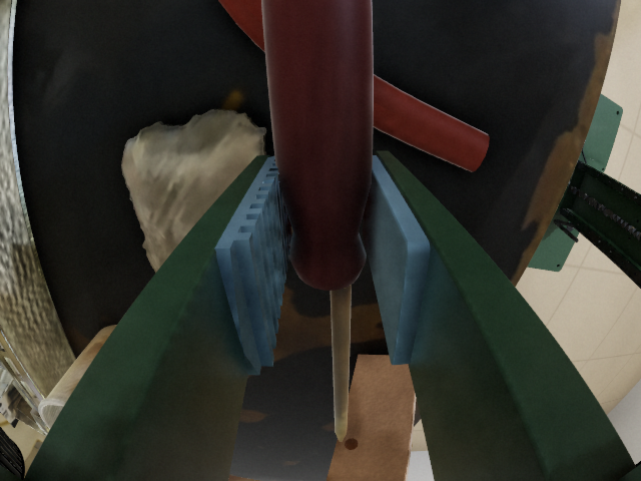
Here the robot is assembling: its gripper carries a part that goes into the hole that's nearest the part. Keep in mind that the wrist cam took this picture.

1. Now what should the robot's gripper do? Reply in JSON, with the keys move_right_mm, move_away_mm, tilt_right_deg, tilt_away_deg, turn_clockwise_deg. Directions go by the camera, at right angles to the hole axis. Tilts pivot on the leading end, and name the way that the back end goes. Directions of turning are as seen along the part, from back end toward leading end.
{"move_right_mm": 4.7, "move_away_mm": -1.5, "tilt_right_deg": -7, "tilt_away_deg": 5, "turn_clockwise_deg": 0}
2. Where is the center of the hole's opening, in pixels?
(351, 444)
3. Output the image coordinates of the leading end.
(340, 440)
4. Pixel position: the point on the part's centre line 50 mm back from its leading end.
(339, 395)
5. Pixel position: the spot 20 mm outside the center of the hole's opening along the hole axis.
(346, 427)
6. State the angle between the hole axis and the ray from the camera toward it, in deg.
26 deg
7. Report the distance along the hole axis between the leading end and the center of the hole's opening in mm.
5.4 mm
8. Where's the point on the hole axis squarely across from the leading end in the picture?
(350, 439)
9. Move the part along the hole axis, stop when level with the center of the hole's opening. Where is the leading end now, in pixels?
(342, 444)
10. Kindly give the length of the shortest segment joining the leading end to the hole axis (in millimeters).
4.9 mm
